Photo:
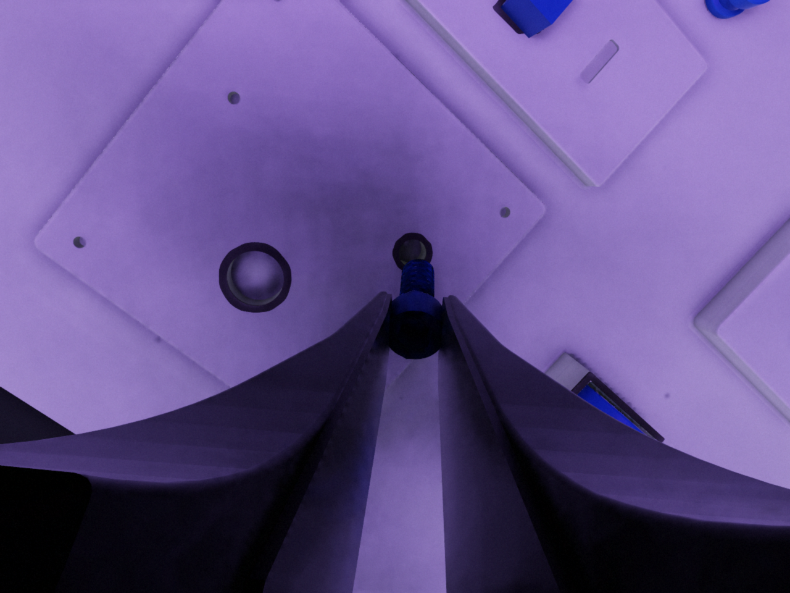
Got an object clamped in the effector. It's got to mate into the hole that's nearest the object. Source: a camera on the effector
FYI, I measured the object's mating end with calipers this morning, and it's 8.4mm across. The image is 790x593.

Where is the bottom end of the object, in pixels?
[418, 272]

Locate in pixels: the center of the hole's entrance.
[412, 253]

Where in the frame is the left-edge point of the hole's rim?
[398, 253]

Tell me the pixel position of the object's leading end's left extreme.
[401, 271]

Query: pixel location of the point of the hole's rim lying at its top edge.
[412, 239]

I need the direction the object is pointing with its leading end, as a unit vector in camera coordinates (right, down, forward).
[0.06, -0.52, 0.85]

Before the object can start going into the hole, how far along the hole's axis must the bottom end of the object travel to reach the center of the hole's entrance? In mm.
Unclear from nearly end-on: roughly 26 to 44 mm. A look from the side would help.

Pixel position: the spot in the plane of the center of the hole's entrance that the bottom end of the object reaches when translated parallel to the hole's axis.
[401, 253]

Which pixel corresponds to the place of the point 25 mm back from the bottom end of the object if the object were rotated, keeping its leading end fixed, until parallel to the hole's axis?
[437, 294]

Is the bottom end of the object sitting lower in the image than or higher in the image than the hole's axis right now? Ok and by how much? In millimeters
Higher, 0.2 mm

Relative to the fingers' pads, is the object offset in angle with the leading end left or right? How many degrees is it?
0°

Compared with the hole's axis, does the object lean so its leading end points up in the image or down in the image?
Up

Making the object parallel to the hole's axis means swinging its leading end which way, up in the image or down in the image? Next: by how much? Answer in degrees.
Down, 18°

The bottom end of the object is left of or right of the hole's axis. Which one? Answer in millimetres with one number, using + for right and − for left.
-3.6

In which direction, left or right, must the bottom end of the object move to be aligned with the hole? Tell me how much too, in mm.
Right, 3.6 mm

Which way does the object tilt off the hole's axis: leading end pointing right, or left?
Right

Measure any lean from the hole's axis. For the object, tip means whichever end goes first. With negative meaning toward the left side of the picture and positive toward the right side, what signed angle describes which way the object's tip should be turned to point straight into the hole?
-10°
